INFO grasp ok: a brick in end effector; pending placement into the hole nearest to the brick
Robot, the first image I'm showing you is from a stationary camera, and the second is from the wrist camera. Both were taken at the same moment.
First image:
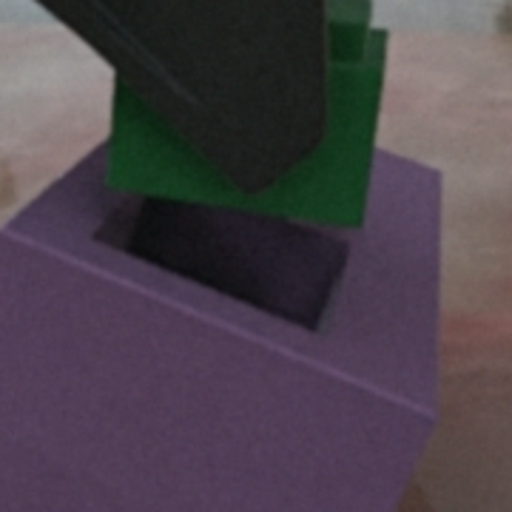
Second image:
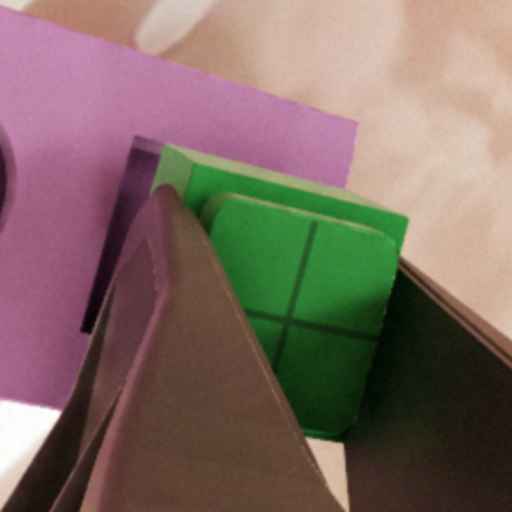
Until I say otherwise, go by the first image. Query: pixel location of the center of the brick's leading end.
[247, 171]
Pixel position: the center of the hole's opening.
[229, 241]
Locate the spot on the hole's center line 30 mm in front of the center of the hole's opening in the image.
[299, 47]
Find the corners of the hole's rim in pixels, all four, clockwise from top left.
[153, 168], [351, 244], [328, 338], [88, 238]
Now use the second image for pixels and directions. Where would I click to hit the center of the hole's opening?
[201, 257]
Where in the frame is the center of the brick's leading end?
[233, 269]
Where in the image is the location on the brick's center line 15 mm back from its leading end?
[265, 299]
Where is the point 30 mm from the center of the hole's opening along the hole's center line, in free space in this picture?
[273, 267]
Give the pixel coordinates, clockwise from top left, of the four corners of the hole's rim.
[134, 134], [310, 186], [268, 380], [77, 339]
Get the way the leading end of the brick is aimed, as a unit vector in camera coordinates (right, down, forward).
[-0.29, -0.03, 0.96]
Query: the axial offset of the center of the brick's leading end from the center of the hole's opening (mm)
12
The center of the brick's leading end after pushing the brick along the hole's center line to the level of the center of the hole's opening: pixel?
[209, 265]
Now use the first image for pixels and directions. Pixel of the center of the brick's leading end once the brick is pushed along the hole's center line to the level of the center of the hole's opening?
[221, 243]
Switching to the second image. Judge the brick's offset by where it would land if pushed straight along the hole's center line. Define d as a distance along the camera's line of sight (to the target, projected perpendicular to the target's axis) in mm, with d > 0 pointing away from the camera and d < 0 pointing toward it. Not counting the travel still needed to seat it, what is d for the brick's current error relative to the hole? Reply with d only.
2
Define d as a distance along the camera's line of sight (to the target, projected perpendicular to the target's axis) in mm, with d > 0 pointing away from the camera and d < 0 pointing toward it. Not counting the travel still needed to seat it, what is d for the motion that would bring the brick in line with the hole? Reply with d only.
-2
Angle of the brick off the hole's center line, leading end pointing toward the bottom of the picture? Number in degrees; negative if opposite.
-13
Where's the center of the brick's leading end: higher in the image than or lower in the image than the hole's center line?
Lower
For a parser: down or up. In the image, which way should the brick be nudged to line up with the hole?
up
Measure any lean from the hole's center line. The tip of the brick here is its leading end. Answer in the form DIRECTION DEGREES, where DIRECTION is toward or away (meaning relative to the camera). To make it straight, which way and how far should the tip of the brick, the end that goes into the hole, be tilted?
toward 2
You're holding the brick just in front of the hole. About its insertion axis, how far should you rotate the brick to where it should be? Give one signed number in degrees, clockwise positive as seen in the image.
+2°
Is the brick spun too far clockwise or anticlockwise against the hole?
anticlockwise
